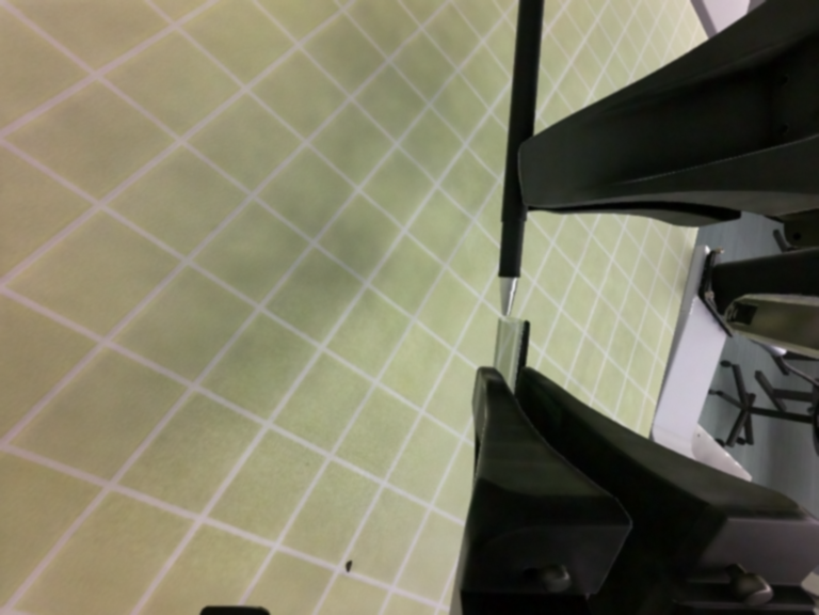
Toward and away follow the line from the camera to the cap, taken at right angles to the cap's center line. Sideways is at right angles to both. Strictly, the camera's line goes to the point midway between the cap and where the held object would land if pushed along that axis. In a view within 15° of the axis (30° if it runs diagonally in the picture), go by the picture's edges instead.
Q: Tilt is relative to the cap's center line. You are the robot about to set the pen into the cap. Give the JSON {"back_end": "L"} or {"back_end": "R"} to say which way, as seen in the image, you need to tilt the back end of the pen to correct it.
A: {"back_end": "R"}

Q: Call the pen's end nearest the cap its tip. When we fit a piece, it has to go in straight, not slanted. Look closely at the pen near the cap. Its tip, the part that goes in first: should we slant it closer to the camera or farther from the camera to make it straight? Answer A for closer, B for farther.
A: B

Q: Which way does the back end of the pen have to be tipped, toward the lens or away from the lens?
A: Toward the lens

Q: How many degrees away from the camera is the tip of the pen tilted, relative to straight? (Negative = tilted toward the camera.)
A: -4°

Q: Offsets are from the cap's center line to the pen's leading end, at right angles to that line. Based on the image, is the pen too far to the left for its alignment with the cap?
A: Yes
